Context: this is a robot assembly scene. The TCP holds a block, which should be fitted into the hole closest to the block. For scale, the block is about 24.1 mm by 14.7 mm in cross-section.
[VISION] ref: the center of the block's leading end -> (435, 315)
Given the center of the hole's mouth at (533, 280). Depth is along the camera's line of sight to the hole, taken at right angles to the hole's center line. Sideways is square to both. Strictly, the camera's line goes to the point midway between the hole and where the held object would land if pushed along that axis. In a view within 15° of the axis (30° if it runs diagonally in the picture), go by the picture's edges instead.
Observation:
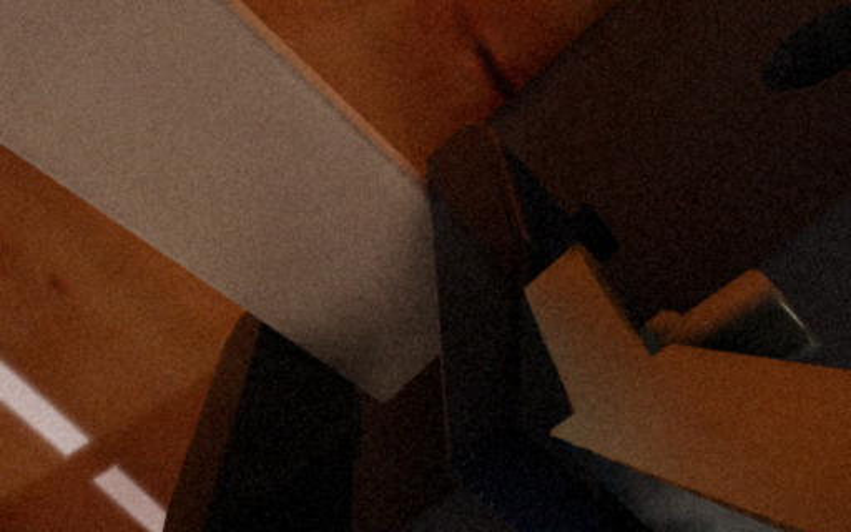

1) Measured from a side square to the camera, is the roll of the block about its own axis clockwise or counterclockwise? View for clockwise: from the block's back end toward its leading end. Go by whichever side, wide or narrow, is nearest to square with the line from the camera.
clockwise

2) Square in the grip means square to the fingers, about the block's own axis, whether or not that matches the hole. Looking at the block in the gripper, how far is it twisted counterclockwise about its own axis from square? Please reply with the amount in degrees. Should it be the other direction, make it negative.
5.9

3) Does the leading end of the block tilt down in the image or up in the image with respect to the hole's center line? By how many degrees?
2.0 degrees up

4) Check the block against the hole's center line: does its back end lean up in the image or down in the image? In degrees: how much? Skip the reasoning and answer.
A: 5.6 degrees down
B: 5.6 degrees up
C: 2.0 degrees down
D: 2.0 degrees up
C

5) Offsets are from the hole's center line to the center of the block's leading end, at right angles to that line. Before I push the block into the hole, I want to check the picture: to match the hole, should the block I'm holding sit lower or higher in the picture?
higher

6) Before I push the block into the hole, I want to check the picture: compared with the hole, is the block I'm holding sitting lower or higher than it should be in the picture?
lower

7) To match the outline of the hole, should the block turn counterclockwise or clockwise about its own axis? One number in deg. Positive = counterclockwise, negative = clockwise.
-6.1

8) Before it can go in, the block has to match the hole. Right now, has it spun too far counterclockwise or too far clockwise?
counterclockwise

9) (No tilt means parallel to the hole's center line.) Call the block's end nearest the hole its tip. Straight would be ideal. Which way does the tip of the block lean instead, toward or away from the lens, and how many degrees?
Away from the lens, 9.3°

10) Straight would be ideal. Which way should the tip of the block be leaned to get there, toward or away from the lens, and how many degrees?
Toward the lens, 9.3°
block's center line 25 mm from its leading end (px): (300, 205)
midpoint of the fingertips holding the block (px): (390, 266)
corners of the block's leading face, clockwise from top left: (363, 343), (481, 231), (520, 281), (385, 406)
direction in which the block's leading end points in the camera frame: [0.65, 0.56, 0.52]
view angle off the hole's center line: 61.1 degrees
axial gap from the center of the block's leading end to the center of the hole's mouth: 7.4 mm
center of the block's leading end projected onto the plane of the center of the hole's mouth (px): (471, 347)
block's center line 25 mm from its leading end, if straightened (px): (300, 191)
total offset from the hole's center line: 12.9 mm
